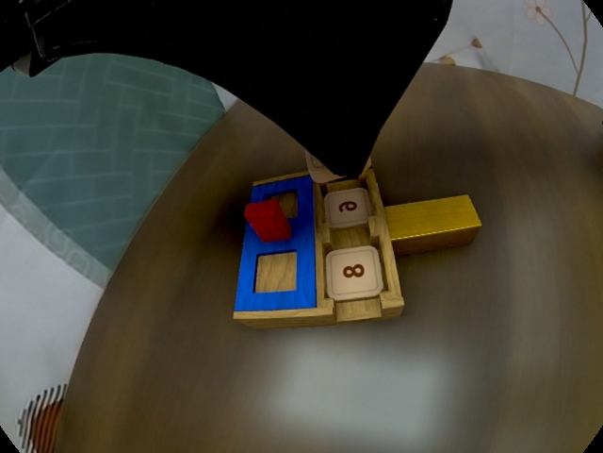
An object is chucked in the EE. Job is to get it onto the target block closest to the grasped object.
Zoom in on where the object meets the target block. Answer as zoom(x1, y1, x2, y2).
zoom(260, 110, 430, 280)
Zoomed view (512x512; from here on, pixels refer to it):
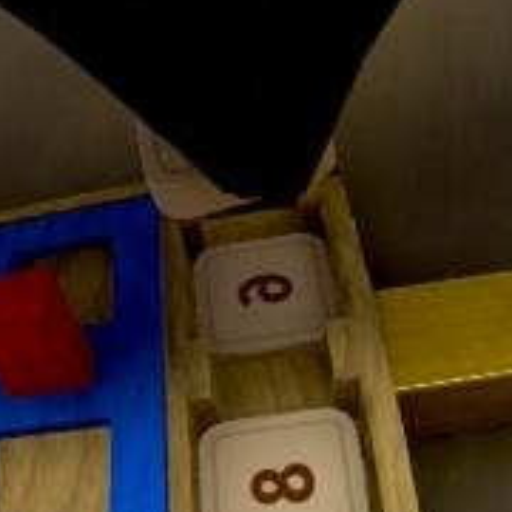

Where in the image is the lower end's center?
[235, 144]

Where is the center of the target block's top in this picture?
[264, 290]

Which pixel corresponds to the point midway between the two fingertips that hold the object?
[193, 128]

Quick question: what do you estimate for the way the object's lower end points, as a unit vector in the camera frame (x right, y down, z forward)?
[0.32, 0.54, 0.78]

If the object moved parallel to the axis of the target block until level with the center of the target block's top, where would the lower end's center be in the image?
[263, 290]

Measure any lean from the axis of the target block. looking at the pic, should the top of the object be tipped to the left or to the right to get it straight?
right

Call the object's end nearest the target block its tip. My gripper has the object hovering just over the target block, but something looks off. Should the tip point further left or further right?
Further left.

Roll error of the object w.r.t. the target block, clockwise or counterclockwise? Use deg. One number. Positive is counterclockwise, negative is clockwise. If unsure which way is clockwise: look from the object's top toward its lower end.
5

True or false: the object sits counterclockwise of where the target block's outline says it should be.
True.
